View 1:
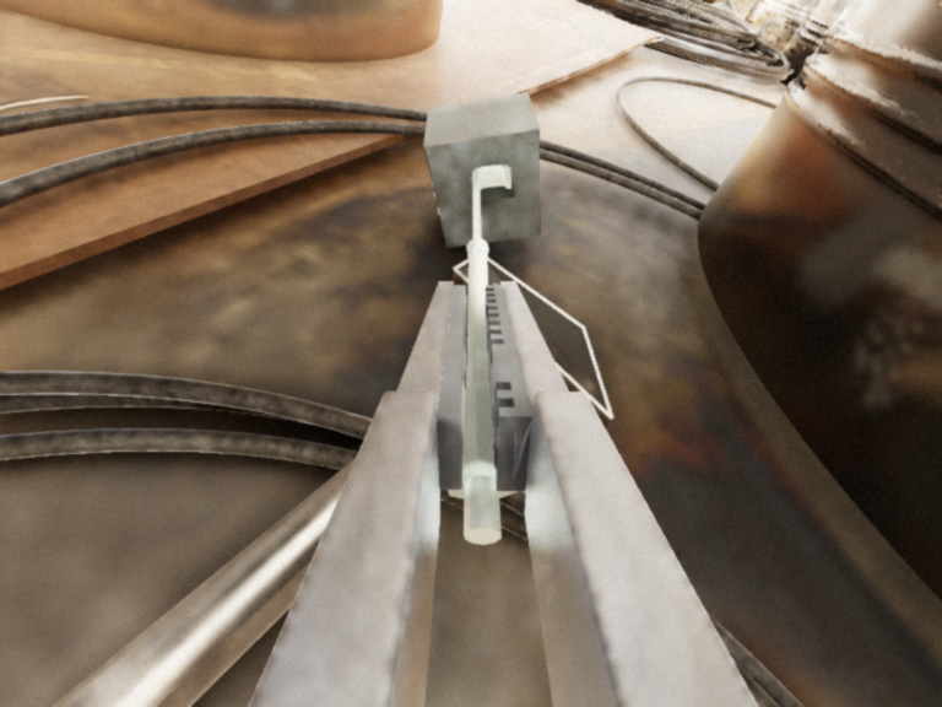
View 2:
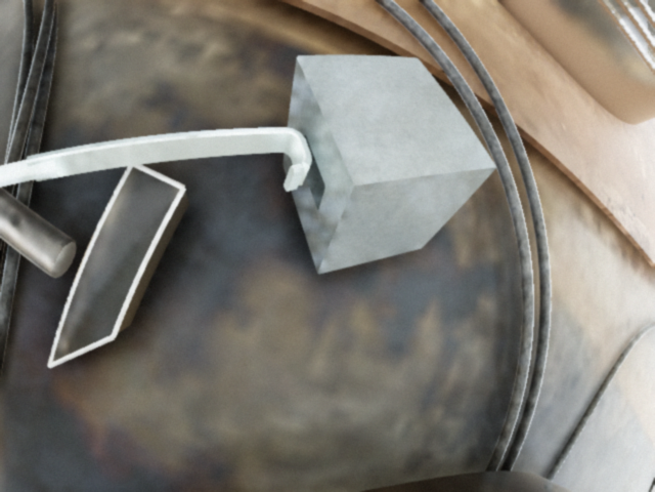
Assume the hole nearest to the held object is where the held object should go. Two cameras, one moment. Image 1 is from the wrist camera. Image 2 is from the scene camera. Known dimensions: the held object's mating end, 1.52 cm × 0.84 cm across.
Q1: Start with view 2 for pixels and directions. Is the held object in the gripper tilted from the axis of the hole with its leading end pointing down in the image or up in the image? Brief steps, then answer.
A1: Leading end at [304, 157]
50 mm back along its center line: [105, 176]
If it were straight, that would be at [113, 194]
The difference has a component of 18.8 px up in the image
At about 4.16 px/mm, that's 18.8 / 4.16 = 4.5 mm
Its back end leans asin(4.5 / 50) = 5° that way, so its leading end points down in the image
=> Down
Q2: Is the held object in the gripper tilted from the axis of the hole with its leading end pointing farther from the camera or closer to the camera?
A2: Farther
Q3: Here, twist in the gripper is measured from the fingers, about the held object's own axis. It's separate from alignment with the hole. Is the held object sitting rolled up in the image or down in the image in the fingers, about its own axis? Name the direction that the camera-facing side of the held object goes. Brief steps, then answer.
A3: Across its leading end, its midline runs from [298, 140] to [311, 176]
Square in the fingers, that would run from [299, 138] to [310, 177]
So it's rolled about 7° up in the image
=> Up
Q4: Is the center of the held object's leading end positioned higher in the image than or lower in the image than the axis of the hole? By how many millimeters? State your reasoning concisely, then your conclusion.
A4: Leading end at [304, 157], hole at [311, 172]
Gap along the axis ≈ 2.7 mm
Pushed straight in, it lands at [314, 156]
Its miss has a component of 15.3 px up in the image
Scale that way ≈ 3.69 px/mm
Offset = 15.3 / 3.69 = 4.1 mm
=> 4.1 mm higher
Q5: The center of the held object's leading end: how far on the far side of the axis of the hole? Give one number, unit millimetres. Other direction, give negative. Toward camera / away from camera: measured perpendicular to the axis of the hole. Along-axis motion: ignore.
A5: -5.0
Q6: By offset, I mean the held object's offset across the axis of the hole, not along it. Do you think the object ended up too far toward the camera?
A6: Yes
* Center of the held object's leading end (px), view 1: [491, 175]
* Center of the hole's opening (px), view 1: [493, 187]
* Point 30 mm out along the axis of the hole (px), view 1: [497, 225]
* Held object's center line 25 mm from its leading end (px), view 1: [494, 198]
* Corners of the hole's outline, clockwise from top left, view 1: [469, 176], [514, 170], [515, 196], [473, 202]
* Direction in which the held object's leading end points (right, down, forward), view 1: [0.00, -0.66, 0.75]
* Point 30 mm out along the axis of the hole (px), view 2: [202, 191]
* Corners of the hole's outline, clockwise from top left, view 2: [305, 133], [325, 186], [318, 211], [300, 160]
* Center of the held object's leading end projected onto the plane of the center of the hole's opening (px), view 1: [491, 172]
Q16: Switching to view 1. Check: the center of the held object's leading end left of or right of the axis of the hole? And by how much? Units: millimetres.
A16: 0.2 mm left
